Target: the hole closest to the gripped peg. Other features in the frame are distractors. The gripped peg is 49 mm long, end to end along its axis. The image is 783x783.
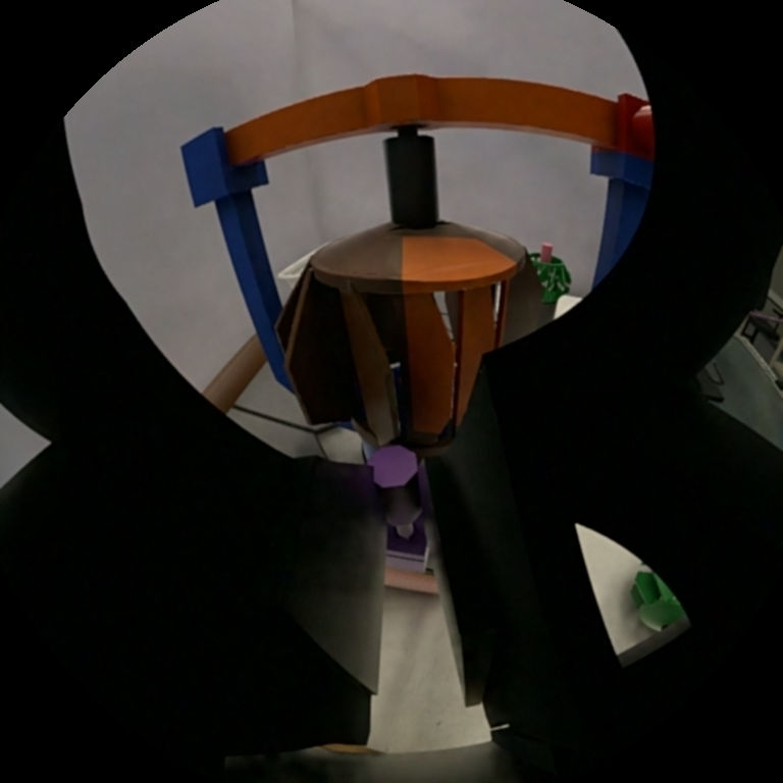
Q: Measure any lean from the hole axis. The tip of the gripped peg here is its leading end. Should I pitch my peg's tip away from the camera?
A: Yes.
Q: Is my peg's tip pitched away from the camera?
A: No.
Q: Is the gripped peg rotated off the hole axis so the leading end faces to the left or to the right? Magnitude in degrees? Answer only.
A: right, 1°
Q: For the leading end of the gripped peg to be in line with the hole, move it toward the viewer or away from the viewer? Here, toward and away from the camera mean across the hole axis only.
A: away
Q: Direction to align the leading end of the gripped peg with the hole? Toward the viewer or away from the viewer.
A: away
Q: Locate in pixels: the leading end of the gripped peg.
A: (406, 534)
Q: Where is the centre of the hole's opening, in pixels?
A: (405, 530)
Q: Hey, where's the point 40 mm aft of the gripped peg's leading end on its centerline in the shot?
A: (395, 482)
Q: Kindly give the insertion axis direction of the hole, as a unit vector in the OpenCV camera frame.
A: [0.09, 0.73, 0.67]
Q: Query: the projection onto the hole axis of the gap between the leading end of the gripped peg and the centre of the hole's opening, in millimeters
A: 2 mm
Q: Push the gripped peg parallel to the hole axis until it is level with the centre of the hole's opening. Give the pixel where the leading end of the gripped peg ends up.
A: (406, 535)
